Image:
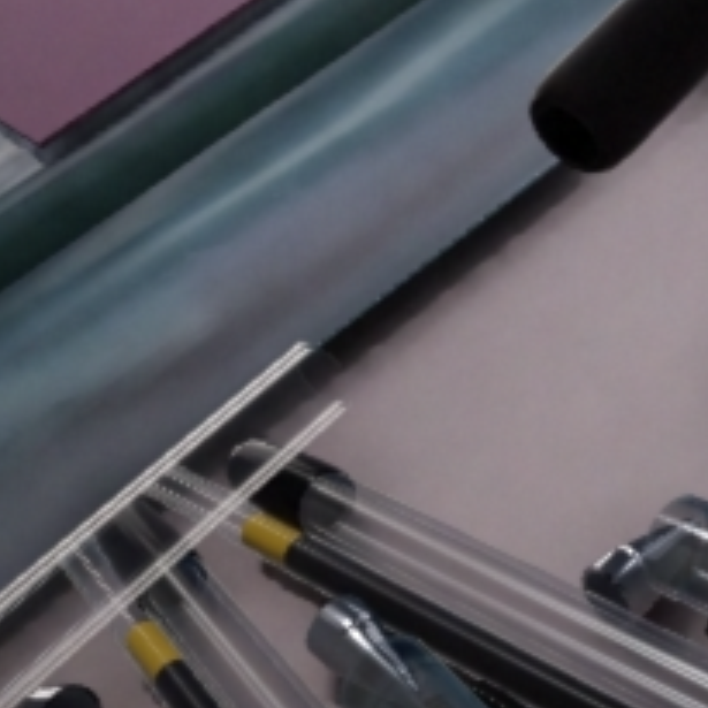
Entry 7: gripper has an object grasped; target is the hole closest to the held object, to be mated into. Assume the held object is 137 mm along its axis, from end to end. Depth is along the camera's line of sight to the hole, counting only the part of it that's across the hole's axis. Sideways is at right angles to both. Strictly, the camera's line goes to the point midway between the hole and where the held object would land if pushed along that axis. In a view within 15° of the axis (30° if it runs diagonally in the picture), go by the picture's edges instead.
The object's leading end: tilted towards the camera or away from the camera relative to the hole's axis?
away
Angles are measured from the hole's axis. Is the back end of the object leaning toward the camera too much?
Yes
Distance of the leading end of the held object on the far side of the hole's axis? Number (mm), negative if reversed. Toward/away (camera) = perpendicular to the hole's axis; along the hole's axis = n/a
-2.8
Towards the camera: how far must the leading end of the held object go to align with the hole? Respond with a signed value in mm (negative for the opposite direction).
-2.8
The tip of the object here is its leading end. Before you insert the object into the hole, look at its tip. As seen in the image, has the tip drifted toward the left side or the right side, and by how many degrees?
The right side, 6 degrees
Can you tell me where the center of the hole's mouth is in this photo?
(569, 134)
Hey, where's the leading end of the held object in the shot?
(323, 375)
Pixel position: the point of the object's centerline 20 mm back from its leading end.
(101, 567)
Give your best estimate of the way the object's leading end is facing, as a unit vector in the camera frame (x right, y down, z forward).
[0.53, -0.49, 0.69]
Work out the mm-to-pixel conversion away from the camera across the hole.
6.1
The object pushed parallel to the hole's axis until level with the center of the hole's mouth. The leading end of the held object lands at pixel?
(566, 108)
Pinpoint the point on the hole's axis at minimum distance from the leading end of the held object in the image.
(330, 399)
